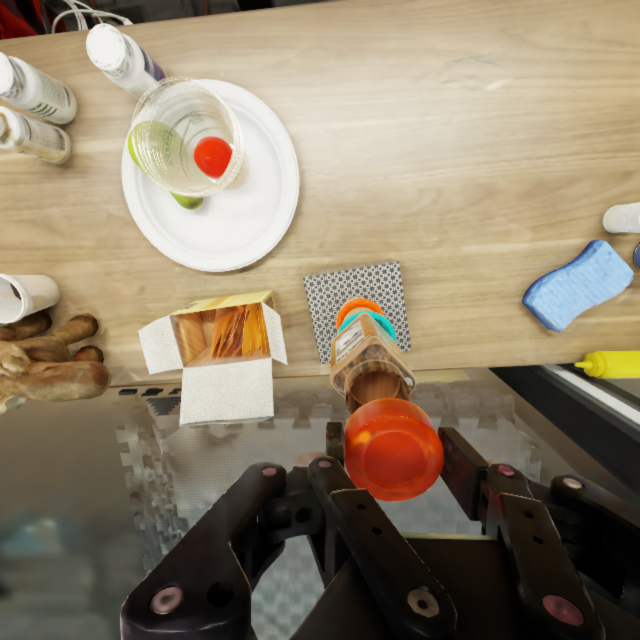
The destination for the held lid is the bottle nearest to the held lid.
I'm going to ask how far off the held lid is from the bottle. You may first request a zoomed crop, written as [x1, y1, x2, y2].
[280, 350, 490, 560]
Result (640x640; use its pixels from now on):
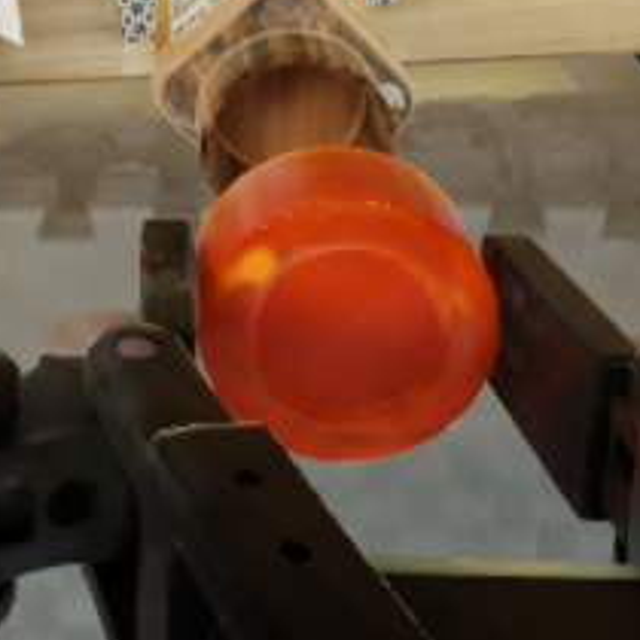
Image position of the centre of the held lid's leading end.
(330, 274)
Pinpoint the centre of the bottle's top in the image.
(297, 148)
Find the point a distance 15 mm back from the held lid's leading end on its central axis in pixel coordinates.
(348, 335)
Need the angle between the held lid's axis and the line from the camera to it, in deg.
34°
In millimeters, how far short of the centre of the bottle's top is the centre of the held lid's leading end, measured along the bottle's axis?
34.1 mm
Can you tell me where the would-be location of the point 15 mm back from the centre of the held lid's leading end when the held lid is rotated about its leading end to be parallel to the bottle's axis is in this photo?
(346, 335)
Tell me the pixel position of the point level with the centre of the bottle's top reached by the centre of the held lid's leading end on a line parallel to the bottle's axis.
(302, 169)
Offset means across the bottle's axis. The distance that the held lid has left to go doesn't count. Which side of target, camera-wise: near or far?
Far.
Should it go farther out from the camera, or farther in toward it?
Farther in toward the camera, 4.6 mm.
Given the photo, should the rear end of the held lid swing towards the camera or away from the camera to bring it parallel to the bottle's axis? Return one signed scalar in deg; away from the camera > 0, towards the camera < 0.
0
